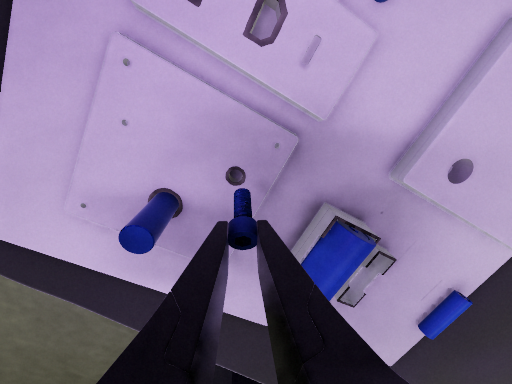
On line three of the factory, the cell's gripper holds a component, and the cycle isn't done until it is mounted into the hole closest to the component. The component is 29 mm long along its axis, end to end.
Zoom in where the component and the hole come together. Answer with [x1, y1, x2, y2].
[180, 140, 290, 250]
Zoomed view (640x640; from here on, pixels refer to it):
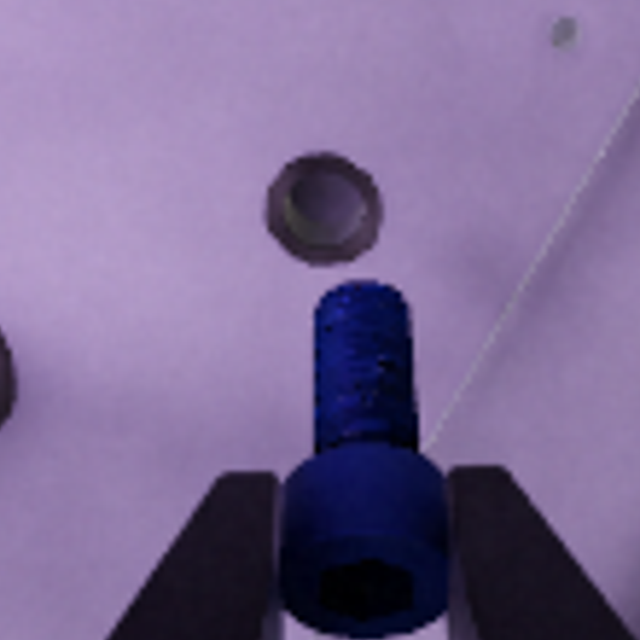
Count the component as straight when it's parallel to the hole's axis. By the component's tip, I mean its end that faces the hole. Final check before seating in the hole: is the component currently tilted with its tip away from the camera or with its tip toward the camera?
It is tilted with its tip 21° toward the camera.
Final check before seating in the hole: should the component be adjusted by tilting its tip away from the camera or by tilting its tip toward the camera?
It should be adjusted by tilting its tip 21° away from the camera.
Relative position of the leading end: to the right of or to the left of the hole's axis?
Right
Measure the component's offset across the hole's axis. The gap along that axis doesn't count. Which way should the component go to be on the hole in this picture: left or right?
left
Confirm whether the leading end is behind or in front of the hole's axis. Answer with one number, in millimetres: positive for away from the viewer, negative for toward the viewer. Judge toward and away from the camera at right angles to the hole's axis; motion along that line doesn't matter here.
-0.3
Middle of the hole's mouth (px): (323, 211)
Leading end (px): (362, 311)
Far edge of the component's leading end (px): (360, 346)
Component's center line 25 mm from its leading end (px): (363, 550)
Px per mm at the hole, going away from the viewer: 8.9
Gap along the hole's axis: 30.4 mm
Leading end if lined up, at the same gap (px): (316, 313)
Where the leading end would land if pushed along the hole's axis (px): (360, 209)
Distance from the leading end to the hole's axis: 3.9 mm
